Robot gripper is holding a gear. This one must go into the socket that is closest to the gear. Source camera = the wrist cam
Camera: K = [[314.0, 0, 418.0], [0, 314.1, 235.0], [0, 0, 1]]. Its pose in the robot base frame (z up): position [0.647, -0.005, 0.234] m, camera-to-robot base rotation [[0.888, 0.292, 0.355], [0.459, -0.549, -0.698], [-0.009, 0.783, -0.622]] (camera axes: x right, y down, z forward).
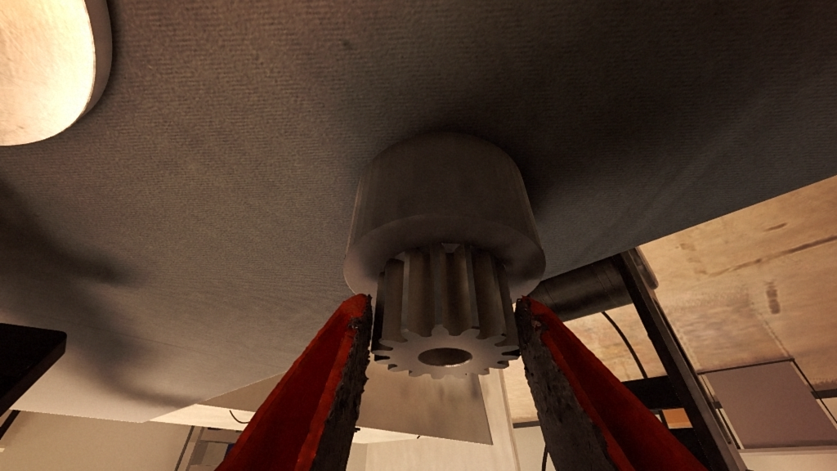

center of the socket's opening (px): (442, 280)
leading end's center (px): (442, 280)
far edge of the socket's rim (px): (443, 308)
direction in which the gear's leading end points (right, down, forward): [0.01, -0.76, 0.64]
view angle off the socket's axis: 60 degrees
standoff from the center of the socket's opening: 2 mm
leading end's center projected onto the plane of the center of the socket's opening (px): (441, 275)
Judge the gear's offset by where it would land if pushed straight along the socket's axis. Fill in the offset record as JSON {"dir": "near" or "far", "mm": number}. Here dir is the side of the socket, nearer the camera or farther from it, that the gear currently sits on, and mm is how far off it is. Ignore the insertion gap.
{"dir": "near", "mm": 3}
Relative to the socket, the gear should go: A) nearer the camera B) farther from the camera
B
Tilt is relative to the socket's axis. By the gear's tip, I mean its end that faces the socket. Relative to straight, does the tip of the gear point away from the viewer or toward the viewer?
away
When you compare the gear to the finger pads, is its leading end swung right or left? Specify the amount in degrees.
0 degrees
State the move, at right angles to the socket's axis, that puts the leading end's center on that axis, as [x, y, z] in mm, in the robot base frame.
[2.0, -2.7, 0.0]
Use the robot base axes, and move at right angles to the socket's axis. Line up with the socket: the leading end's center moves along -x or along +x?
+x
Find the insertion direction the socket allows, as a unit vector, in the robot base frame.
[0.00, 0.00, -1.00]
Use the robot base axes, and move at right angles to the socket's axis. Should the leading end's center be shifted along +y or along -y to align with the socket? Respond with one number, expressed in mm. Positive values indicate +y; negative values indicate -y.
-3
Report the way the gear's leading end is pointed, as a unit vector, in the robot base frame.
[0.02, -0.02, -1.00]
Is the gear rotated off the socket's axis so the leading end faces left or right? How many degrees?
0 degrees
